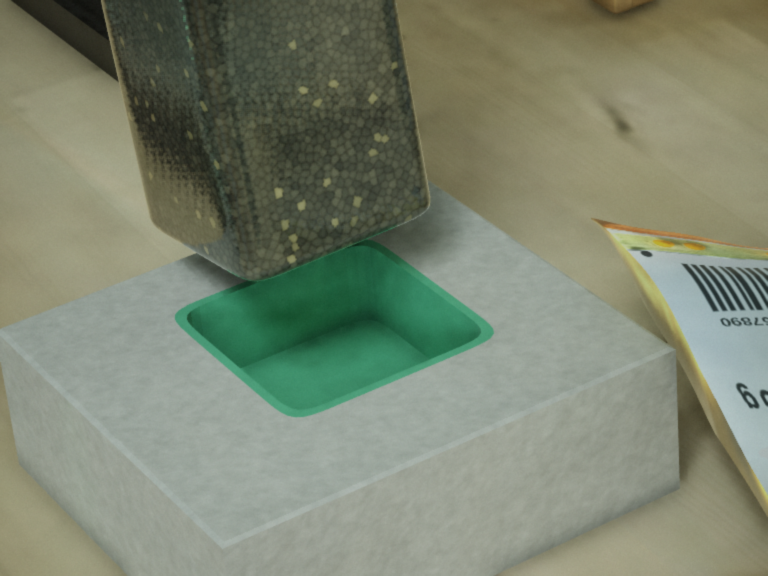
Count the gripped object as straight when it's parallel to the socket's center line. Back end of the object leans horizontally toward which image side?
Left

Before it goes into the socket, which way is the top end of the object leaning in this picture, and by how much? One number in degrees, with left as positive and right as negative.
5°

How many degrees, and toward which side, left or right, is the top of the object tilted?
5 degrees, left

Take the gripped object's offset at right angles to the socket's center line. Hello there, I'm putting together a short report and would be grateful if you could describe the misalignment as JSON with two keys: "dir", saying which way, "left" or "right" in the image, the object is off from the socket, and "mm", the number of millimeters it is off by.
{"dir": "left", "mm": 7.0}

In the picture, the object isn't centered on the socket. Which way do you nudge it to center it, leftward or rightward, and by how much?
Rightward, 7.0 mm

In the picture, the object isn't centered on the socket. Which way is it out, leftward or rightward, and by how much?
Leftward, 7.0 mm

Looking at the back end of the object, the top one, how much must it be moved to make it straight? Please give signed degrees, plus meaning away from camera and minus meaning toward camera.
-6°

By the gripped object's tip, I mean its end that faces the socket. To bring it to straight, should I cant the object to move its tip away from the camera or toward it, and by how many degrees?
Tip away from the camera, 6°

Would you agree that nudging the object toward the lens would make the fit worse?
No

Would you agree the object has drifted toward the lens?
No
